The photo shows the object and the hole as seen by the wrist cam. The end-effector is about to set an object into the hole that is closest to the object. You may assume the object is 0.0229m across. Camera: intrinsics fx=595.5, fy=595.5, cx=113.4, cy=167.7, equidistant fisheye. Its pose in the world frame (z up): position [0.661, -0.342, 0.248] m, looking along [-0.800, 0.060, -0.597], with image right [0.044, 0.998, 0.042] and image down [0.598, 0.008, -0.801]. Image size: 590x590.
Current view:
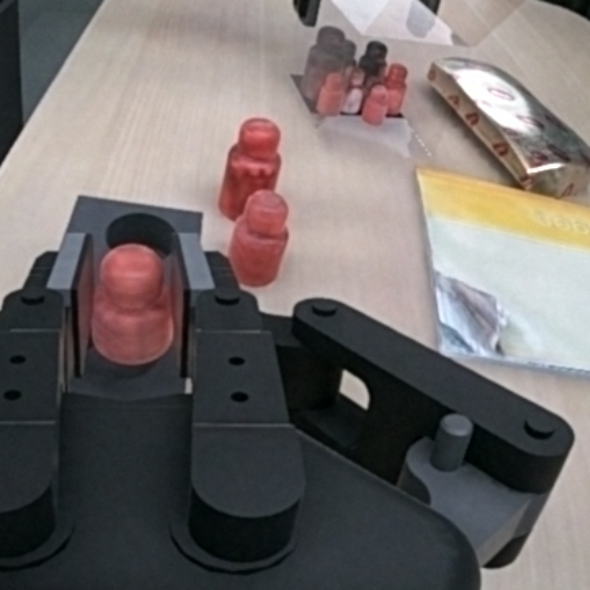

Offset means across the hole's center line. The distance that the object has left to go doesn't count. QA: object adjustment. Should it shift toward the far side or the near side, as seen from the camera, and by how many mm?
Far side, 13.8 mm
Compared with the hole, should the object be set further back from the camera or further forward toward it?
Further back
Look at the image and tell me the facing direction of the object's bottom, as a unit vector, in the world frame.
[0.08, 0.06, -1.00]
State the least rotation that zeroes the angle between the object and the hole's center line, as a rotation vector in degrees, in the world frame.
[-4, 4, 0]
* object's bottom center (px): (132, 334)
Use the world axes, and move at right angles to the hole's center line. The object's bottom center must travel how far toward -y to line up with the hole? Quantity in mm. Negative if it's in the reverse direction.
1.8
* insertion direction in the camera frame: [-0.04, 0.80, 0.60]
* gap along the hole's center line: 23.4 mm
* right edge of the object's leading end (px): (172, 336)
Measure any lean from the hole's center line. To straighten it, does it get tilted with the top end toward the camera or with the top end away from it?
Top toward
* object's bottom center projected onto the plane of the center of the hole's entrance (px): (127, 379)
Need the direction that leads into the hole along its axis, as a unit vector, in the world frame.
[0.00, 0.00, -1.00]
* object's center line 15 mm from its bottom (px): (132, 298)
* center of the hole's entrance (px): (119, 343)
